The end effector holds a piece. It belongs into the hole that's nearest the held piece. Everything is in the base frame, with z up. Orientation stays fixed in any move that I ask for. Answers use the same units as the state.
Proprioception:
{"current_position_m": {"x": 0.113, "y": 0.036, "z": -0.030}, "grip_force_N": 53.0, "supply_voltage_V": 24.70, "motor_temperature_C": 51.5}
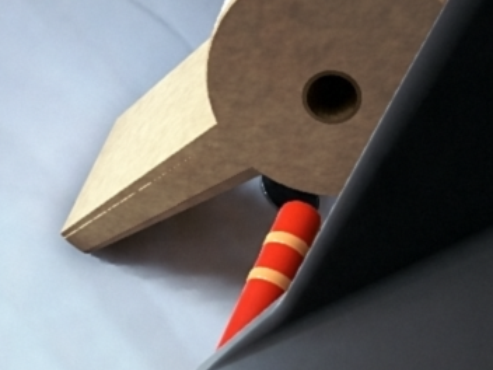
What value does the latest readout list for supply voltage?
24.70 V
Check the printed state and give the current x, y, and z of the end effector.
{"x": 0.113, "y": 0.036, "z": -0.030}
